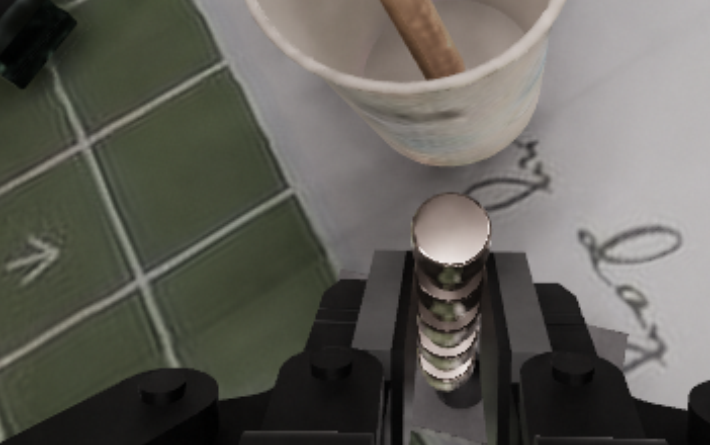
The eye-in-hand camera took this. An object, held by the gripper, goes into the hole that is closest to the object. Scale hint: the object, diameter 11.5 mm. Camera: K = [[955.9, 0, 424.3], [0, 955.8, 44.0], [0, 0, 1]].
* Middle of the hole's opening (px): [460, 377]
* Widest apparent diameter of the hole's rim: 62 px
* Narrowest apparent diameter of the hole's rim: 58 px
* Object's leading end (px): [445, 372]
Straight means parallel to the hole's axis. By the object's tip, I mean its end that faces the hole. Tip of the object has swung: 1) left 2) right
1
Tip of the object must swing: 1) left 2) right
2
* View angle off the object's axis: 14°
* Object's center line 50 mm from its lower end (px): [448, 295]
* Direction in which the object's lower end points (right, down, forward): [0.01, 0.55, 0.84]
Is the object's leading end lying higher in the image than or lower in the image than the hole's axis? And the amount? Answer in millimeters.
0 mm
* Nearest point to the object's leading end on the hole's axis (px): [455, 371]
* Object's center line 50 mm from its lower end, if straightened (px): [408, 333]
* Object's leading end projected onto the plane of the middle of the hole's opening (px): [451, 378]
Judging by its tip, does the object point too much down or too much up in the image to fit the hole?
down
